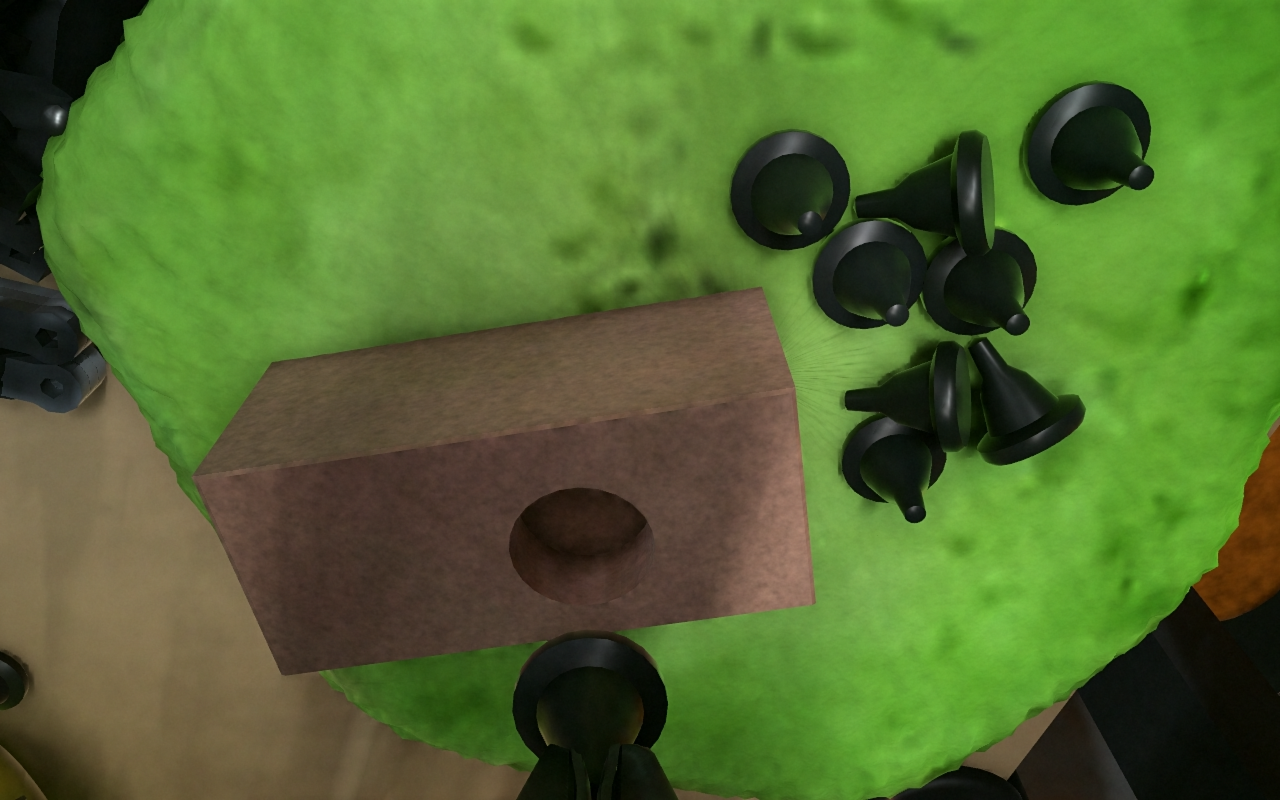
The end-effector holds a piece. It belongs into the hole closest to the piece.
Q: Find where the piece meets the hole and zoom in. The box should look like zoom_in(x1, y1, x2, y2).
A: zoom_in(370, 290, 880, 800)
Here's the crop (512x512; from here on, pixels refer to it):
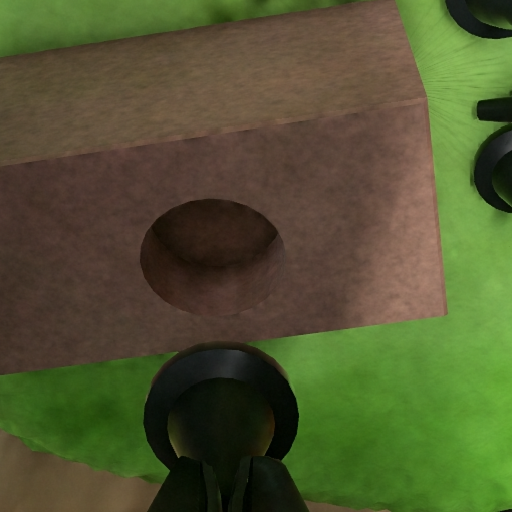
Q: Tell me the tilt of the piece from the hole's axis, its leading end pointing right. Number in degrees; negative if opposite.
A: 0
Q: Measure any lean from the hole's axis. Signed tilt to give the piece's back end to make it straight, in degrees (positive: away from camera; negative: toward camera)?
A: +13°
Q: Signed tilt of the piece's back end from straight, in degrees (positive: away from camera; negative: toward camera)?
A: -13°
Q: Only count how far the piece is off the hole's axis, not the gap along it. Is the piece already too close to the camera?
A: No
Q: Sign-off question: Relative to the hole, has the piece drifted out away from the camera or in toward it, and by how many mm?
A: Out away from the camera, 1.7 mm
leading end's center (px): (221,404)
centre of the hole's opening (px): (213,259)
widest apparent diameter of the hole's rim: 147 px
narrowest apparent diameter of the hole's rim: 118 px
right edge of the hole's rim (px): (286,262)
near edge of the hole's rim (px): (215,198)
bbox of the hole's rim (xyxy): [139, 198, 286, 316]
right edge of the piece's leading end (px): (297,407)
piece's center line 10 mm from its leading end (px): (220,463)
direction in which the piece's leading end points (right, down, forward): [-0.03, -0.27, 0.96]
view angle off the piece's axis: 32 degrees
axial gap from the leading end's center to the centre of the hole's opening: 22.2 mm
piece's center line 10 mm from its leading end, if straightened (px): (218,482)
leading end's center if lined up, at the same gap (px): (205,392)
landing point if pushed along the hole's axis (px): (226,271)
